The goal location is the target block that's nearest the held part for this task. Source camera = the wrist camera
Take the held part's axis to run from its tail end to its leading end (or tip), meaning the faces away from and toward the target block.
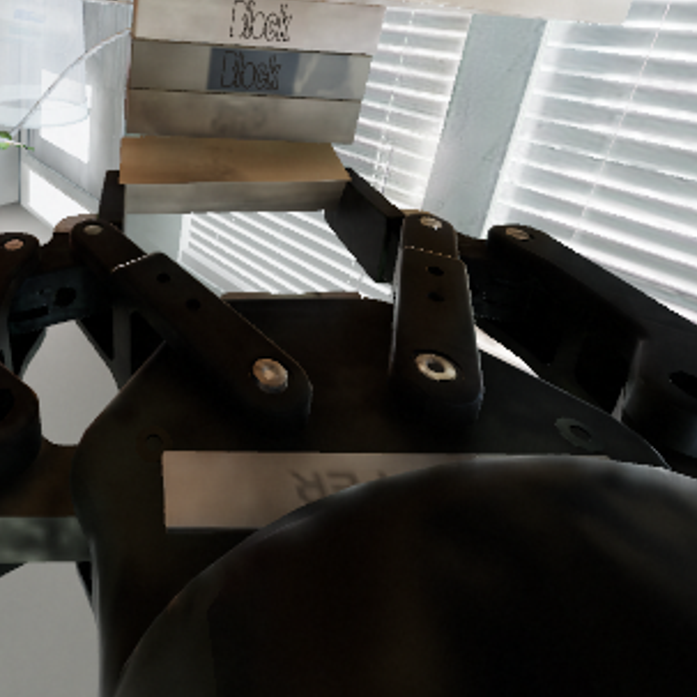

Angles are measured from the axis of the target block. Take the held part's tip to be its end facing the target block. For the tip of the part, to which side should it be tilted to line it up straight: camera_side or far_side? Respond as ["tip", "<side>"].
["tip", "far_side"]
